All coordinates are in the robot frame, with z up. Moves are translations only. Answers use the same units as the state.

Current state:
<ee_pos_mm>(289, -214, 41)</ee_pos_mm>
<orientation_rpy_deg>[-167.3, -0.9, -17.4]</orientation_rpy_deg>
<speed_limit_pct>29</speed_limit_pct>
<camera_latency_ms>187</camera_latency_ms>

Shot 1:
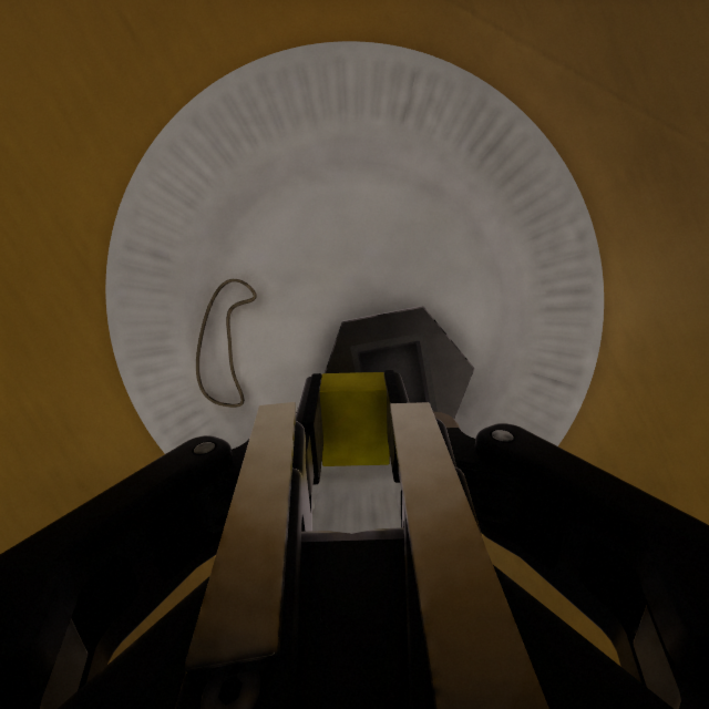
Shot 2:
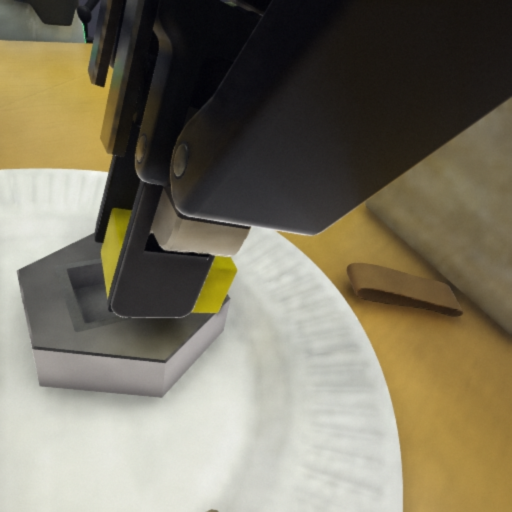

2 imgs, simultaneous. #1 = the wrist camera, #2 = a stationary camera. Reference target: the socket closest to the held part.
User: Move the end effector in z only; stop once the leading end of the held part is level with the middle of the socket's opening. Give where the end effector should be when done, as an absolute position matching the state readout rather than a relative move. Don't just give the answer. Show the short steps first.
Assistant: Now at (289, -214, 41)
Move by (0, 0, -15)
x: 289 + 0 = 289
y: -214 + 0 = -214
z: 41 - 15 = 26
Answer: (289, -214, 26)
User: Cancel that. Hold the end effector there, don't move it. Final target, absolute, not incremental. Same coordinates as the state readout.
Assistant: (289, -214, 41)
